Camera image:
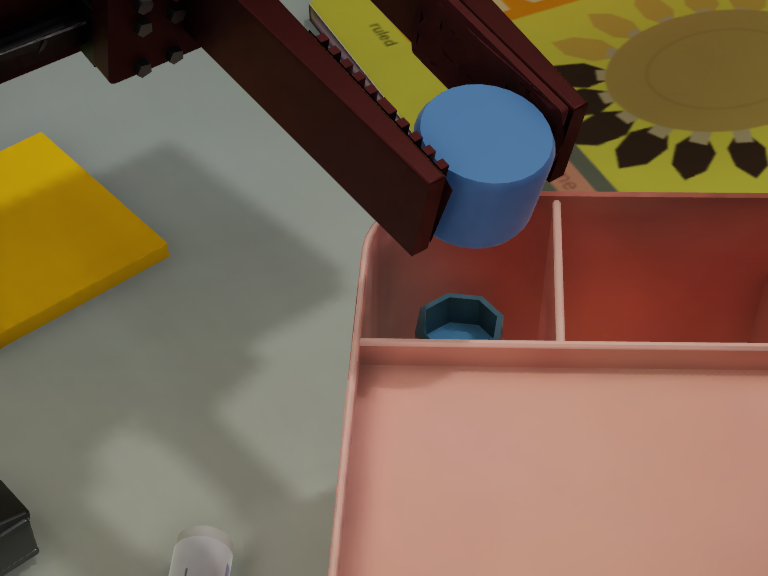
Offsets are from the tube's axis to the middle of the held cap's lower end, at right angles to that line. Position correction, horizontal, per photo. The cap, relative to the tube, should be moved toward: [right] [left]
Left
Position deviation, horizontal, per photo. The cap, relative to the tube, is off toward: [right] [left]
Right
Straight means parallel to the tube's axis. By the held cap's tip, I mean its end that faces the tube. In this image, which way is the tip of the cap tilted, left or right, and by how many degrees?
Left, 8.8 degrees
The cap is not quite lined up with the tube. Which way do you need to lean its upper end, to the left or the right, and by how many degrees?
To the left, 8.8°
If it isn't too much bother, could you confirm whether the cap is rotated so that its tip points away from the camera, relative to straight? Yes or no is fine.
Yes
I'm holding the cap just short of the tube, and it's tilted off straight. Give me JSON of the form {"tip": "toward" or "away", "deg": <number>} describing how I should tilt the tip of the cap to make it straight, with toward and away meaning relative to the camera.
{"tip": "toward", "deg": 8.6}
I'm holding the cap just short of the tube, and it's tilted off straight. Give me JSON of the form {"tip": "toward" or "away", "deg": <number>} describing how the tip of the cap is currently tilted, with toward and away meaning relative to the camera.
{"tip": "away", "deg": 8.6}
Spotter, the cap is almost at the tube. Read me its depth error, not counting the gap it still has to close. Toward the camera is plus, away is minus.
+10 mm
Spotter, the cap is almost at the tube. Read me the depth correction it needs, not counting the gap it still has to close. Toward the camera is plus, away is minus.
-10 mm
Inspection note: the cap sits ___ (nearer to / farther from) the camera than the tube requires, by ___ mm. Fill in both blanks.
Nearer to, 10 mm
